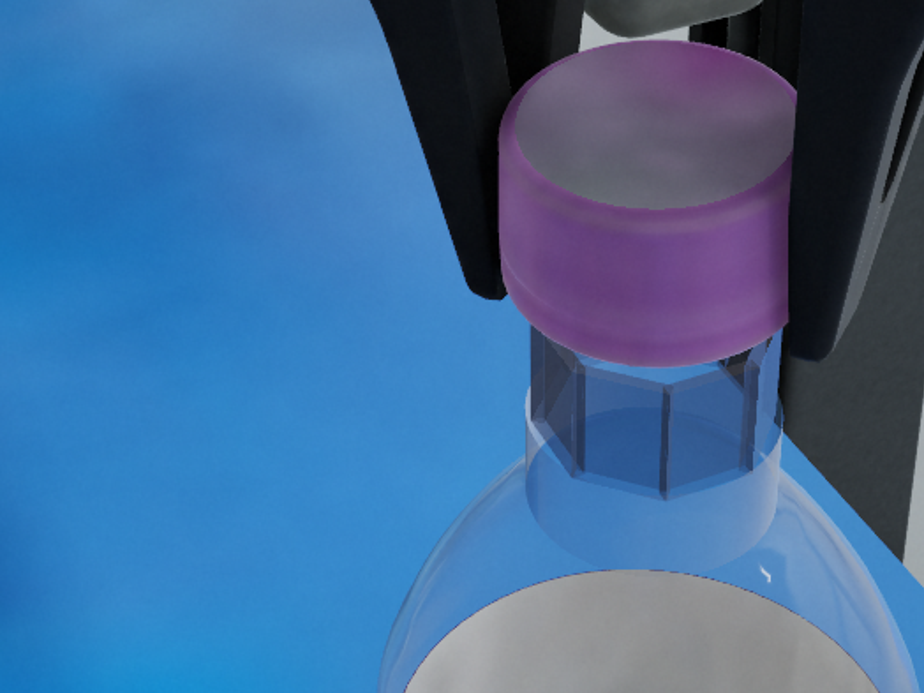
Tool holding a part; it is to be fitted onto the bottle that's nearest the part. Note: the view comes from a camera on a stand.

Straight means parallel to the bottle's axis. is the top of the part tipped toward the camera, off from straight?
yes

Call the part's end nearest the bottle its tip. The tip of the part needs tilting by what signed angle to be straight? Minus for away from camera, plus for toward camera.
+5°

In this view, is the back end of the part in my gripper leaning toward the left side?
Yes

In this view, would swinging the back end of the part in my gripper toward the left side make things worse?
Yes

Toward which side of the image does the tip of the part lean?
Right
